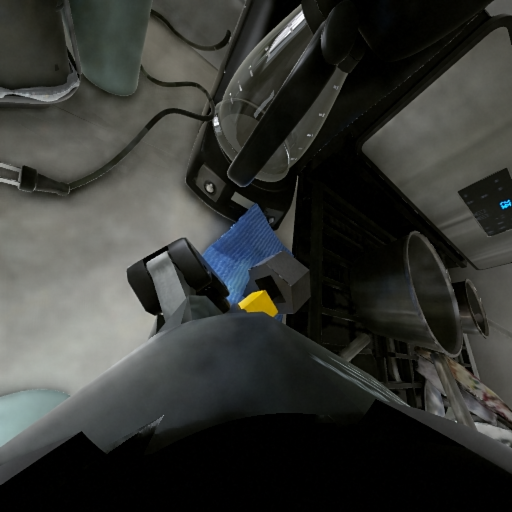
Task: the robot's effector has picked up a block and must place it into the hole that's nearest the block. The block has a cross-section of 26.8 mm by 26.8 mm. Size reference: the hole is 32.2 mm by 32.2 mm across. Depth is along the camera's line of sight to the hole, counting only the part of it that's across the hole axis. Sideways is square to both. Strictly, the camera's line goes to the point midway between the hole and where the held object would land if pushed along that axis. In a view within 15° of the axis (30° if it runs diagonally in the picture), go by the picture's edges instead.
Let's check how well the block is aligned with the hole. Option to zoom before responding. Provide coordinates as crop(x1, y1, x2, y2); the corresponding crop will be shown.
crop(230, 260, 330, 360)
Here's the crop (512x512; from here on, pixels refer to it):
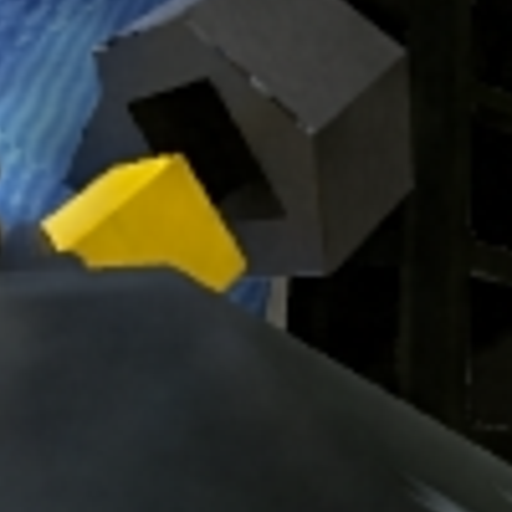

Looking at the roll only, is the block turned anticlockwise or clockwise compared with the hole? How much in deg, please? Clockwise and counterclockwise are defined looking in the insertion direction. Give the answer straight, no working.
1 degree anticlockwise

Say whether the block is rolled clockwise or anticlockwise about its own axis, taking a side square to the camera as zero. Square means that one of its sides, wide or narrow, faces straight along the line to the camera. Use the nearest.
clockwise

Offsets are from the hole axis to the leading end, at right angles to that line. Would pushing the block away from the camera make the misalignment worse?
Yes

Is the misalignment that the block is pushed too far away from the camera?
Yes

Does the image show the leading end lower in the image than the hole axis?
yes

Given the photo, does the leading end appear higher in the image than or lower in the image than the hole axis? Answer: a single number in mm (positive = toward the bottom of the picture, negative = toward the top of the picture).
5.9

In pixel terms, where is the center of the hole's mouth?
(201, 156)

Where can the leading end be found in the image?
(178, 214)

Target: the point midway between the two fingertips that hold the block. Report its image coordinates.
(43, 348)

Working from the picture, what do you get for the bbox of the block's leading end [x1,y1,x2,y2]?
[113, 150, 251, 270]

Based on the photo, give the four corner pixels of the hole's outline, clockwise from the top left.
(124, 103), (209, 76), (289, 217), (195, 226)

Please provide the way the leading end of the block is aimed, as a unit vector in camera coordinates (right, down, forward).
[0.69, -0.43, 0.59]

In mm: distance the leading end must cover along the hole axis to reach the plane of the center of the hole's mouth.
9.6 mm

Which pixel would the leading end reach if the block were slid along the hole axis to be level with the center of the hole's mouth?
(208, 188)

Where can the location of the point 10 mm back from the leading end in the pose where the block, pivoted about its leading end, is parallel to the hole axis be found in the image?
(145, 242)
